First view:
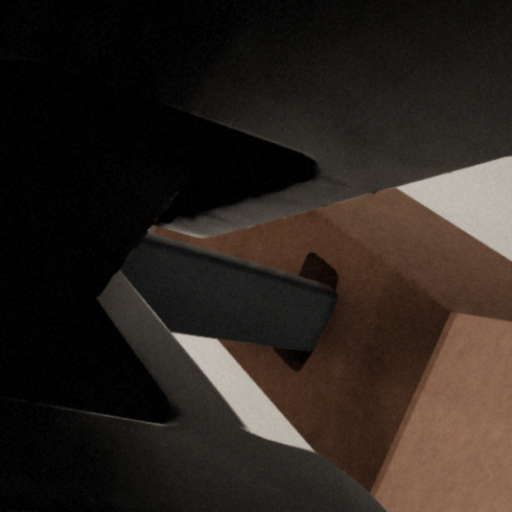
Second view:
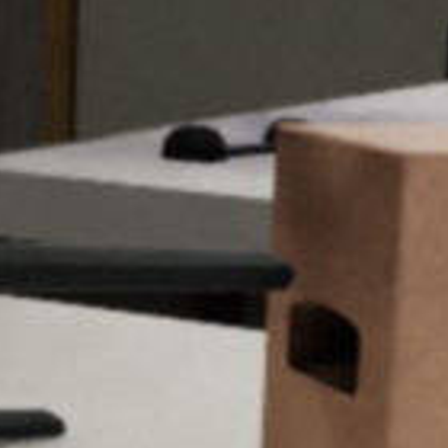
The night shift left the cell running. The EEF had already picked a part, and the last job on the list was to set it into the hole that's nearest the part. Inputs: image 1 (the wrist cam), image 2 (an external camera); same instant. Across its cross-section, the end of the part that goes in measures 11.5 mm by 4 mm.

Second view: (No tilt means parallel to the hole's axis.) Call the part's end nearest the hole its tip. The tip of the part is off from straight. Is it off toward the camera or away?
toward
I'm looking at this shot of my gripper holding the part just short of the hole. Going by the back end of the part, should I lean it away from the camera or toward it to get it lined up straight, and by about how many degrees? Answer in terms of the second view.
Toward the camera, 3.4°
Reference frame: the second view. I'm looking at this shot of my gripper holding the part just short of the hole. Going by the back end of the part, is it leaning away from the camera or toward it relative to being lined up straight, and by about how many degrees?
Away from the camera, 3.4°
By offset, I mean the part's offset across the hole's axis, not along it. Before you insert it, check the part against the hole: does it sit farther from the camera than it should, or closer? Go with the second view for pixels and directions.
Farther
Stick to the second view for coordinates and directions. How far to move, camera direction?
1 mm toward the camera.
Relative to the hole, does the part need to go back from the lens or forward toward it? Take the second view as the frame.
Forward toward the lens, 1 mm.
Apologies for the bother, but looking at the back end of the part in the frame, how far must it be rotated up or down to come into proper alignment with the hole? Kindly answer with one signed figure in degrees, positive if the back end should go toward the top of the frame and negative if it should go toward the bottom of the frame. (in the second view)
-3.6°
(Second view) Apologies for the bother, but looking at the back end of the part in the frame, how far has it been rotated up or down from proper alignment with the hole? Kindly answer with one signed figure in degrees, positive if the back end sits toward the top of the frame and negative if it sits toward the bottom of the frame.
+3.6°
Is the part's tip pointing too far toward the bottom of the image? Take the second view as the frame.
Yes
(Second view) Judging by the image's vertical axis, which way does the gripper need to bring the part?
Down
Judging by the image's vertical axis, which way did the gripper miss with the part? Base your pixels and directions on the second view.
Up
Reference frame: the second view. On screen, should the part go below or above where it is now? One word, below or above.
below
